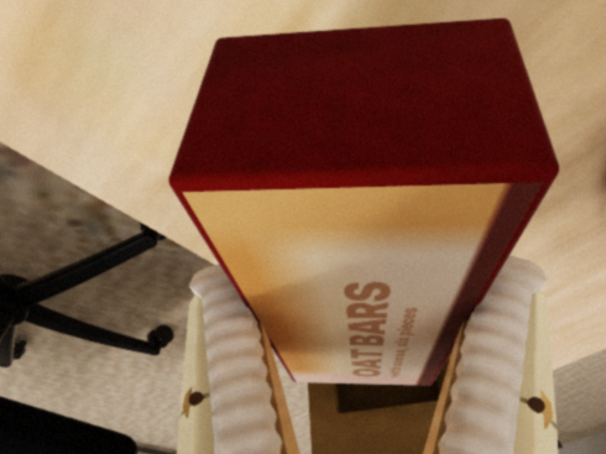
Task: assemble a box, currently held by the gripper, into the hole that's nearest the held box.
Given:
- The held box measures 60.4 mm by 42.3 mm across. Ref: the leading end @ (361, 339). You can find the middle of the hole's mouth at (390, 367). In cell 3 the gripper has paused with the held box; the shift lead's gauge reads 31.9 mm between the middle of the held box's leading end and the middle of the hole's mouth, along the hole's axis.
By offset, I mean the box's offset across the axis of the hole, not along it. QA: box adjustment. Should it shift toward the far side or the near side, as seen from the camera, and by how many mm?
Far side, 4.5 mm
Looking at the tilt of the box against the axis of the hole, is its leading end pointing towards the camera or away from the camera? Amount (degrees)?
13° away
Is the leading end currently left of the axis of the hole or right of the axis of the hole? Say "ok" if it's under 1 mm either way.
Left
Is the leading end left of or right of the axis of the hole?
Left
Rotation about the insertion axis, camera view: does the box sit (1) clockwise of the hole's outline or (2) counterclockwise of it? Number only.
1
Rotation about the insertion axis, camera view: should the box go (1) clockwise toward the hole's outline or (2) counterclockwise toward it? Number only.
2
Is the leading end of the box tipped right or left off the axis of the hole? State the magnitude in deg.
2° left
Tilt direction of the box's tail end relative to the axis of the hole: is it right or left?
Right
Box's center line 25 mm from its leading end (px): (360, 315)
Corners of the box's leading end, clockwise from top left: (300, 298), (425, 298), (432, 386), (292, 383)
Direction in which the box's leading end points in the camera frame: [0.09, 0.47, 0.88]
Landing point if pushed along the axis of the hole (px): (364, 374)
